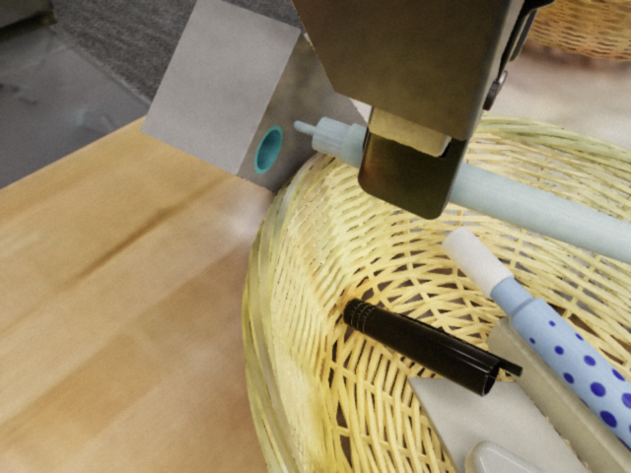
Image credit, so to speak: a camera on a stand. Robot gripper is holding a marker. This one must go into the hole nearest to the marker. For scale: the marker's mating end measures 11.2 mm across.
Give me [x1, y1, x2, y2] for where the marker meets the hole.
[230, 10, 400, 180]
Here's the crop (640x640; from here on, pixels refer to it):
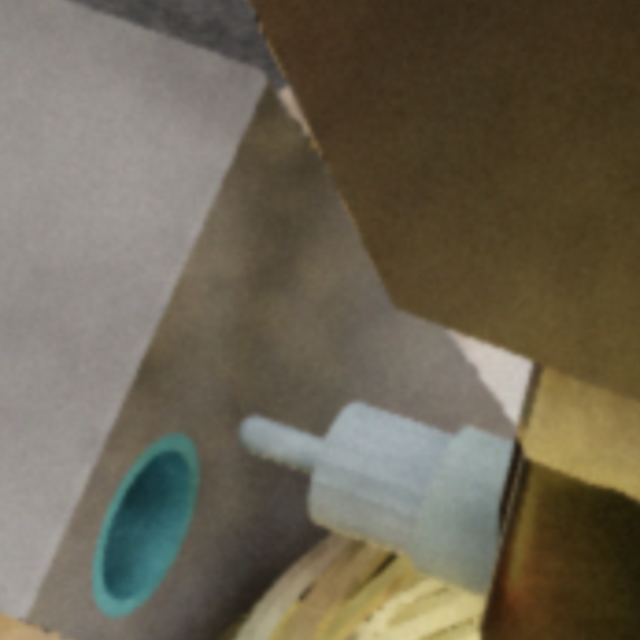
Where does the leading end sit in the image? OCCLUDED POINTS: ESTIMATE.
(239,428)
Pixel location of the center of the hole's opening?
(147,526)
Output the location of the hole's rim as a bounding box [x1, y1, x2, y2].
[102, 450, 189, 600]
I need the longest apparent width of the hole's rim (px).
161 px
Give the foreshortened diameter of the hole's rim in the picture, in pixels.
67 px
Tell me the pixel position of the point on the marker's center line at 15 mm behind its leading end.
(422,494)
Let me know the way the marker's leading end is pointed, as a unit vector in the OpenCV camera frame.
[-0.90, -0.37, 0.25]
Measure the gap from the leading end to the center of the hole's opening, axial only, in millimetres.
4.4 mm
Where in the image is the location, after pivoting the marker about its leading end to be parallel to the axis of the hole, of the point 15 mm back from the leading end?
(416,502)
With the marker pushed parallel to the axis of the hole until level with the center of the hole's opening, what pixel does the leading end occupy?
(189,407)
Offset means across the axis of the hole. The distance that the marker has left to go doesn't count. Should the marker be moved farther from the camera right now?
Yes
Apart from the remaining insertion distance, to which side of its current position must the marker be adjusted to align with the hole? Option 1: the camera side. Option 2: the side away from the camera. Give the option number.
2
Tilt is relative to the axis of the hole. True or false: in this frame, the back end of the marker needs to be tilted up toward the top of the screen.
False
